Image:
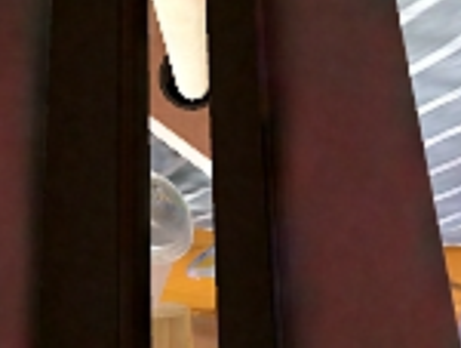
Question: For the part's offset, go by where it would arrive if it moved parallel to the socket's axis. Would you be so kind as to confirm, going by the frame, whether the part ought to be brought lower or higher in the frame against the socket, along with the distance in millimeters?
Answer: Higher, 1.6 mm
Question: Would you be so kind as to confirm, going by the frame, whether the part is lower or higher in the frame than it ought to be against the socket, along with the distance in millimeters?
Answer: Lower, 1.6 mm
